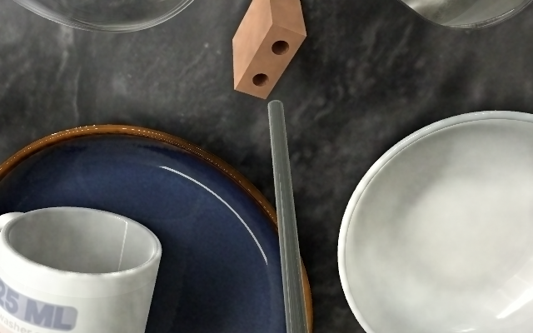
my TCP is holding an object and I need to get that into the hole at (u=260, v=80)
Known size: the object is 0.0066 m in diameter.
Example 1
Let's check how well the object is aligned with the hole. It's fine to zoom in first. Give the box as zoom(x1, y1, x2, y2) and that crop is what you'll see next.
zoom(220, 50, 320, 150)
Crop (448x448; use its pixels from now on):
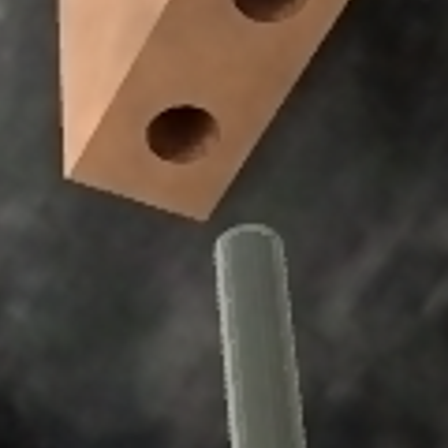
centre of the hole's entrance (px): (183, 134)
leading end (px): (248, 248)
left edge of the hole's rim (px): (146, 138)
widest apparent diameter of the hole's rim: 75 px
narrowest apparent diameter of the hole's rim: 57 px
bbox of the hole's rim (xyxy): [146, 105, 220, 163]
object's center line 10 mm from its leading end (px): (256, 323)
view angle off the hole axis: 41 degrees
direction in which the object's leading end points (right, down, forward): [-0.06, -0.78, 0.63]
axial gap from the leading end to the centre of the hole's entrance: 9 mm
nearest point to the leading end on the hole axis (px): (188, 195)
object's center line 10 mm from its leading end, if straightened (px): (257, 322)
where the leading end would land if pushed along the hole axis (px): (242, 188)

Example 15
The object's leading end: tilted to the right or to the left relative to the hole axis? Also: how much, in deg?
0 degrees

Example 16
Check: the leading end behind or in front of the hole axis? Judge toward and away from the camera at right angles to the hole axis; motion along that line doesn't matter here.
behind
